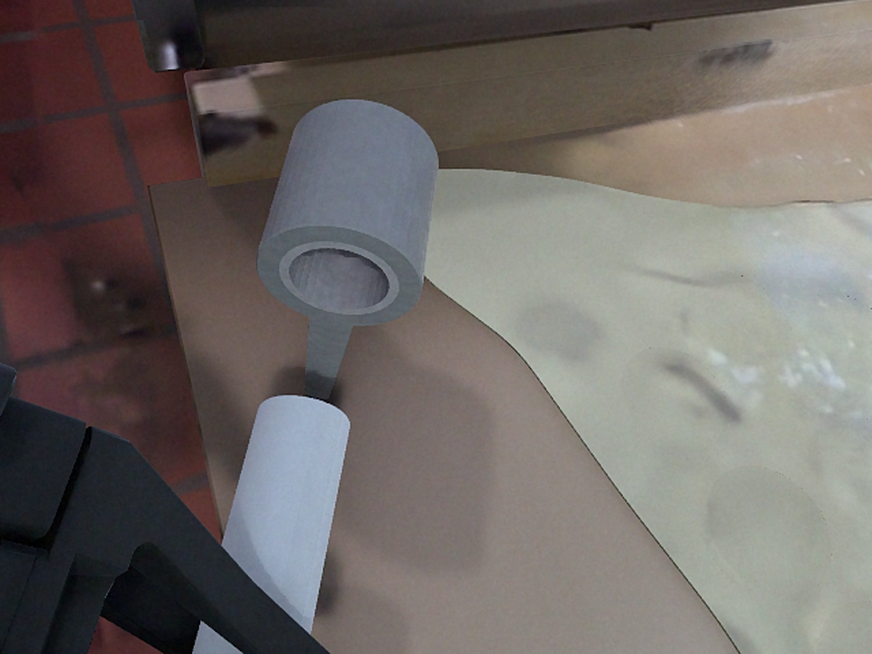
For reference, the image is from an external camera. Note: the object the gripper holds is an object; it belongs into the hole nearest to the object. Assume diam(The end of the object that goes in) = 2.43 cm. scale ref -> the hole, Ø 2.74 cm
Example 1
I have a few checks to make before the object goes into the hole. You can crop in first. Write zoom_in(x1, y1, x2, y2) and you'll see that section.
zoom_in(150, 140, 640, 630)
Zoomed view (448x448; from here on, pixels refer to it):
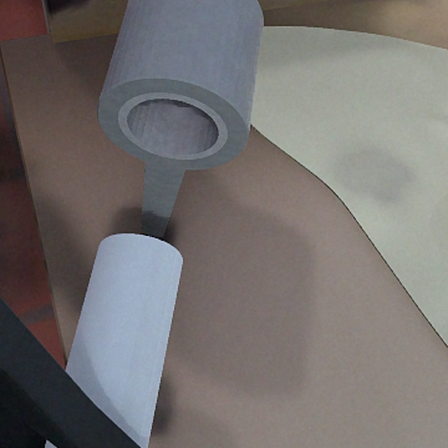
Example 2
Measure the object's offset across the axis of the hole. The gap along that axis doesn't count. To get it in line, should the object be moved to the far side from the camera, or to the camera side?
To the camera side, 15.2 mm.
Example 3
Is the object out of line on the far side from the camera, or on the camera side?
On the far side from the camera, 15.2 mm.
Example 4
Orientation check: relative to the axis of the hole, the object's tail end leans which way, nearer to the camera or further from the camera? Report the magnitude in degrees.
0 deg
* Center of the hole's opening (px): (172, 128)
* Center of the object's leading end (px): (141, 253)
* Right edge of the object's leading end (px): (182, 261)
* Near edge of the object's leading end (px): (145, 234)
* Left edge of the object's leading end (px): (99, 244)
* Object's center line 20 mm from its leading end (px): (126, 319)
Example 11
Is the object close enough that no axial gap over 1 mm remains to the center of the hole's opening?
No
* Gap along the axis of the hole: 34.7 mm
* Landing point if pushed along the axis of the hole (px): (162, 154)
